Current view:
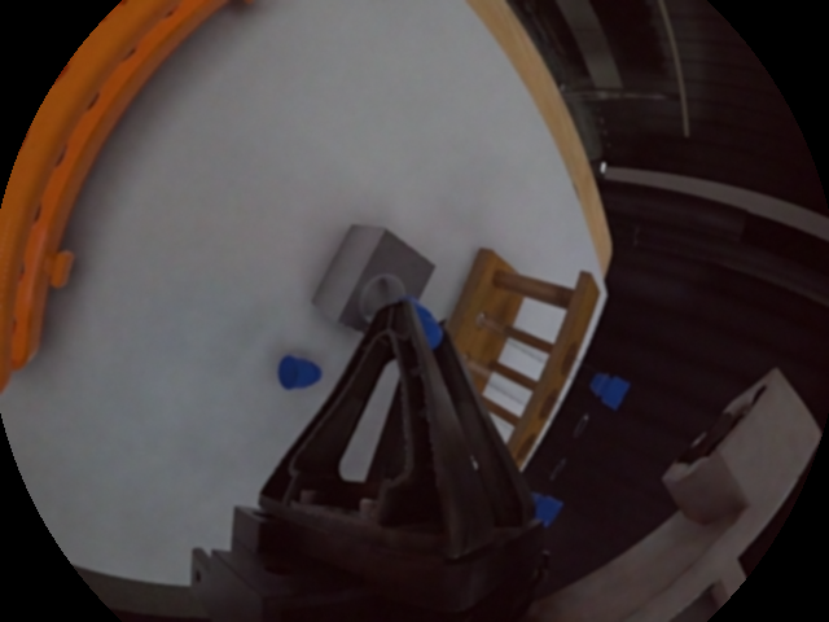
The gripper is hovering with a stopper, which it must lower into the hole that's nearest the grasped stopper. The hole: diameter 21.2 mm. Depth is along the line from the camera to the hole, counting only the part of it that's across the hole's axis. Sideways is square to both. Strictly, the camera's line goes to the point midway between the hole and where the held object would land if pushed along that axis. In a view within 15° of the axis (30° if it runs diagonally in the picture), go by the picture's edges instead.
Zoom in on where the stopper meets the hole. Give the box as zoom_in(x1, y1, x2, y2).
zoom_in(340, 250, 470, 380)
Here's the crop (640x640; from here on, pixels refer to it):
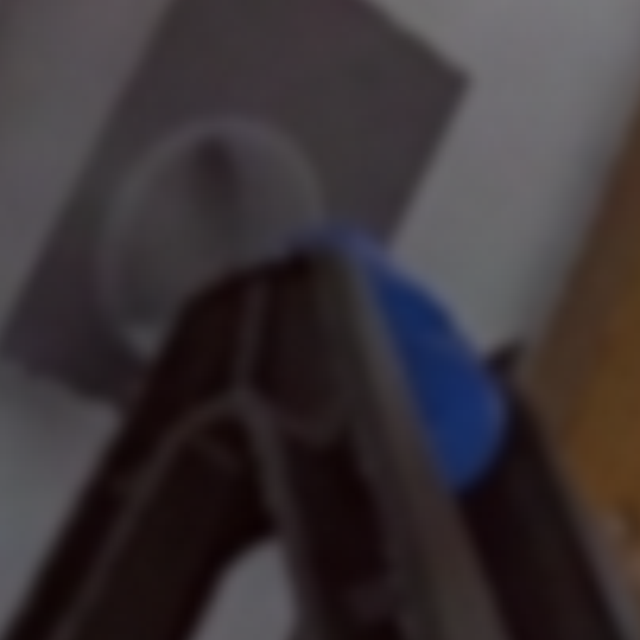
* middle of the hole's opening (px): [215, 252]
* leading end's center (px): [311, 325]
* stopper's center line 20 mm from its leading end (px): [459, 446]
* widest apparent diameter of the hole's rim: 247 px
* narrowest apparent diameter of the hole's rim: 196 px
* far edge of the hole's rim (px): [298, 294]
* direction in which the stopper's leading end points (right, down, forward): [-0.54, -0.40, 0.74]
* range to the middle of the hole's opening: 12.5 cm
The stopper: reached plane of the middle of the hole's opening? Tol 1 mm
no
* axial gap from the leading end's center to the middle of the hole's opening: 15.1 mm
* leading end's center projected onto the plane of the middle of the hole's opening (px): [208, 272]
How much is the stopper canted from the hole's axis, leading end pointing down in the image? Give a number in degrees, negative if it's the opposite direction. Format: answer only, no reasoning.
-8
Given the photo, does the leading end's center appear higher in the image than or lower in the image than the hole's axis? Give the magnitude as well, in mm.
lower, 1.8 mm
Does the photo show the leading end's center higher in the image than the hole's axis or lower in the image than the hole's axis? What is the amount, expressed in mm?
lower, 1.8 mm
